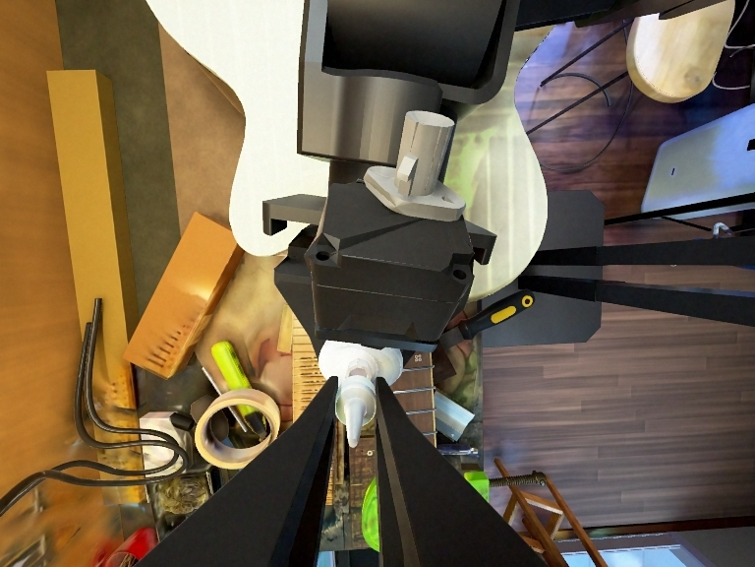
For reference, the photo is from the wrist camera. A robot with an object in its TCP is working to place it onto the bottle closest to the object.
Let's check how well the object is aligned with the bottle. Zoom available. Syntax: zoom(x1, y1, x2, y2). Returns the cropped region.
zoom(270, 330, 450, 510)
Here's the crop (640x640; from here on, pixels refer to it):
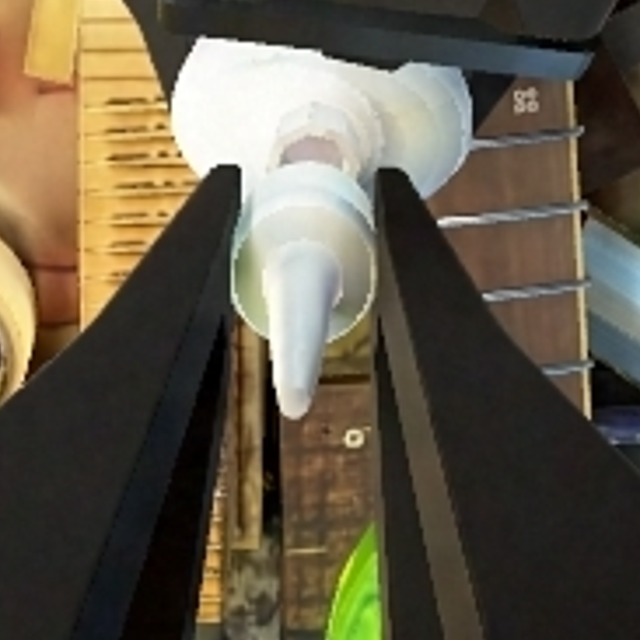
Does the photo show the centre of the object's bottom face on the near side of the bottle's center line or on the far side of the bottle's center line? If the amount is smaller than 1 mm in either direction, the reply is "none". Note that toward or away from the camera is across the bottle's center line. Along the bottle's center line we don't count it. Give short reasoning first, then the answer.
Leading end at (306, 233), bottle at (312, 168)
Gap along the axis ≈ 12.5 mm
Pushed straight on, it lands at (311, 184)
Its miss has a component of 16.1 px to the far side
Scale that way ≈ 7.46 px/mm
Offset = 16.1 / 7.46 = 2.2 mm
So: far side
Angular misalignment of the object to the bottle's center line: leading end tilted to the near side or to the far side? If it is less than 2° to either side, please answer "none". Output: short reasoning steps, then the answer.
Leading end at (306, 233)
30 mm back along its center line: (296, 367)
If it were straight, that would be at (287, 414)
The difference has a component of 45.5 px to the near side
At about 11.31 px/mm, that's 45.5 / 11.31 = 4.0 mm
Its back end leans asin(4.0 / 30) = 8° that way, so its leading end points to the far side
So: far side
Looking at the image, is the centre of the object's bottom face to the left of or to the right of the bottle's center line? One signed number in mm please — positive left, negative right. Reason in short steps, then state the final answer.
Leading end at (306, 233), bottle at (312, 168)
Gap along the axis ≈ 12.5 mm
Pushed straight on, it lands at (311, 184)
Its miss has a component of 0.1 px left
Scale that way ≈ 7.7 px/mm
Offset = 0.1 / 7.7 = 0.0 mm
So: 0.0
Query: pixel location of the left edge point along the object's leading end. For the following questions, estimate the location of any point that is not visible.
(235, 227)
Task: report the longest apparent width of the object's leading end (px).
144
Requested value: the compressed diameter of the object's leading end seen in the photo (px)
139
